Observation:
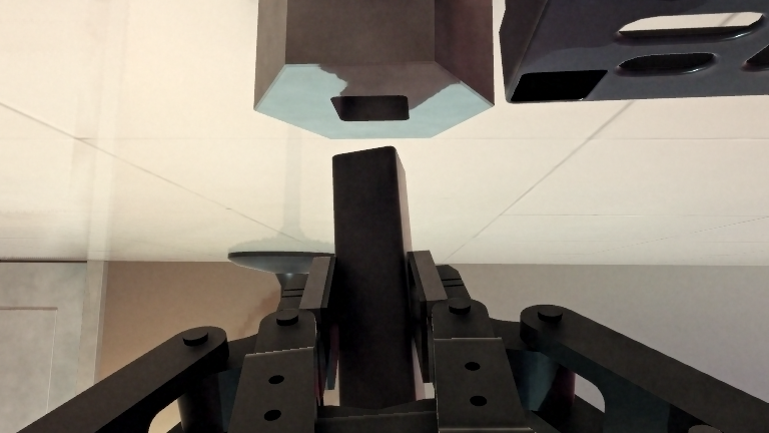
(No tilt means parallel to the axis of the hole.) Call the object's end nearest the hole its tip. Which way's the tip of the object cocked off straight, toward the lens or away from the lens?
Away

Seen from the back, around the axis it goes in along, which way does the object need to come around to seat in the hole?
Clockwise

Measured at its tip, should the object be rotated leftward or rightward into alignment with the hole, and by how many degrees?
Rightward, 4°

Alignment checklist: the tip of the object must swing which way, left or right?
right

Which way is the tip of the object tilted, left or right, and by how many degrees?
Left, 4 degrees

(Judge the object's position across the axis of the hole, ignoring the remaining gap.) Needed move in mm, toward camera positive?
-4.6 mm

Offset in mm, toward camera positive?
4.6 mm
